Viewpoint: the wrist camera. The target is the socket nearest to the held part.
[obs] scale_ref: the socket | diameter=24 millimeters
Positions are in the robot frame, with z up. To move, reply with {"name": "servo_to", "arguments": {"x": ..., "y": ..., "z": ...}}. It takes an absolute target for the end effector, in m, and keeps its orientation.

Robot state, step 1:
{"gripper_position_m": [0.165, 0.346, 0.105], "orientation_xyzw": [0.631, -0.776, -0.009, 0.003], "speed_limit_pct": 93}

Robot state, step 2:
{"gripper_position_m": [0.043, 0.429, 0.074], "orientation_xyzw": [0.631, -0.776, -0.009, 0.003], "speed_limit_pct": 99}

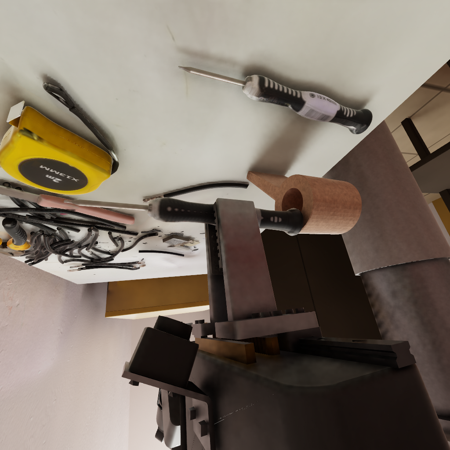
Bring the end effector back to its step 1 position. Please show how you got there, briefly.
Now at [0.043, 0.429, 0.074]
Move by [0.122, -0.083, 0.031]
x: 0.043 + 0.122 = 0.165
y: 0.429 - 0.083 = 0.346
z: 0.074 + 0.031 = 0.105
Answer: {"name": "servo_to", "arguments": {"x": 0.165, "y": 0.346, "z": 0.105}}
